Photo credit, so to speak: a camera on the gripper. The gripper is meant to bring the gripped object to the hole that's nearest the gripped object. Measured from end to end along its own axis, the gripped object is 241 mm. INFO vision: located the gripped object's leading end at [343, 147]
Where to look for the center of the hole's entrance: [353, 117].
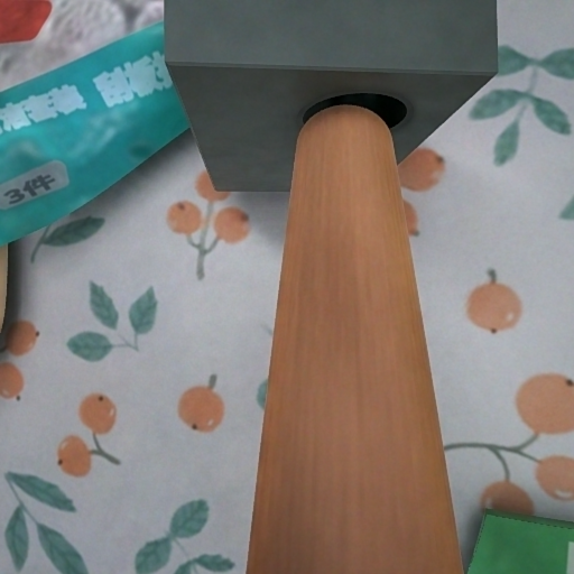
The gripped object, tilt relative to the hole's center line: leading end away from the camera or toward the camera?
away
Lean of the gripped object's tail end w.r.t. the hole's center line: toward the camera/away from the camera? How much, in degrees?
toward, 37.1 degrees
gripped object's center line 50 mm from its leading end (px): [346, 288]
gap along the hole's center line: 8 mm
